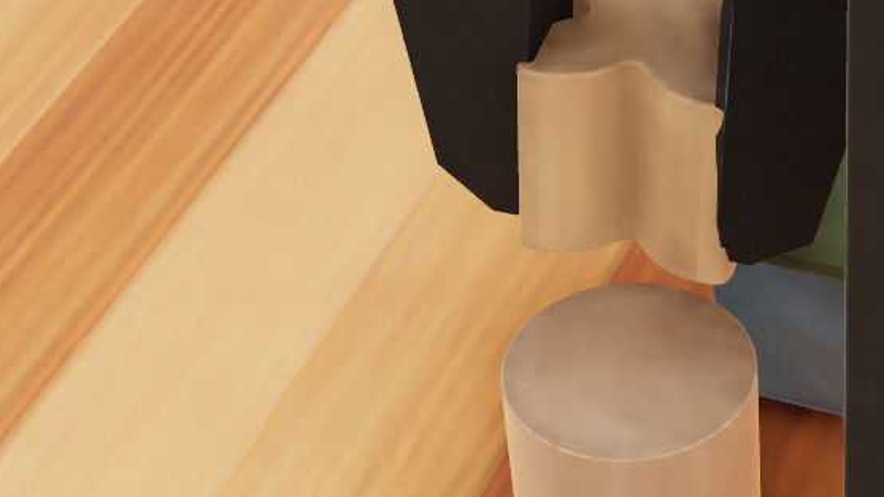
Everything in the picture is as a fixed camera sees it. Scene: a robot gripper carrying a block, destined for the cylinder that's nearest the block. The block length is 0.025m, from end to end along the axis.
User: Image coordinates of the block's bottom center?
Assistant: (650, 201)

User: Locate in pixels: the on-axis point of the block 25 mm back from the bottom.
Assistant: (655, 23)

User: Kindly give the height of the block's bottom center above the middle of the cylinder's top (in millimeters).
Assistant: 10.2 mm

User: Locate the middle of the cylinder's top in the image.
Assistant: (628, 366)

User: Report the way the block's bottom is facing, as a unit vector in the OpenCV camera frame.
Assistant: [0.00, 0.73, 0.68]

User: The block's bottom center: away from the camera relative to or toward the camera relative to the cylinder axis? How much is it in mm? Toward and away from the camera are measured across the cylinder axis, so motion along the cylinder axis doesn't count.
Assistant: Away, 16.1 mm

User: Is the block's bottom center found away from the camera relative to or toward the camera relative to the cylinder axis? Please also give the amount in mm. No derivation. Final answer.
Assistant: Away, 16.1 mm

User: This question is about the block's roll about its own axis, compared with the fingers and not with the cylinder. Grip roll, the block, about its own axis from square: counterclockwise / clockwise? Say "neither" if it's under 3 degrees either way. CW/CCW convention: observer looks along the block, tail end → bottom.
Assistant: neither

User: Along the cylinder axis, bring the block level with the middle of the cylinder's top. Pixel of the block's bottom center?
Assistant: (654, 268)

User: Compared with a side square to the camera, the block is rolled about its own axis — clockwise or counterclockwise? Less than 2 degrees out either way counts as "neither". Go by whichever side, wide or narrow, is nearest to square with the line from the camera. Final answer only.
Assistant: Clockwise

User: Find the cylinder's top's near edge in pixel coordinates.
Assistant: (633, 459)

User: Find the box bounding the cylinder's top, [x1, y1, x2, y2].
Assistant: [501, 280, 756, 459]
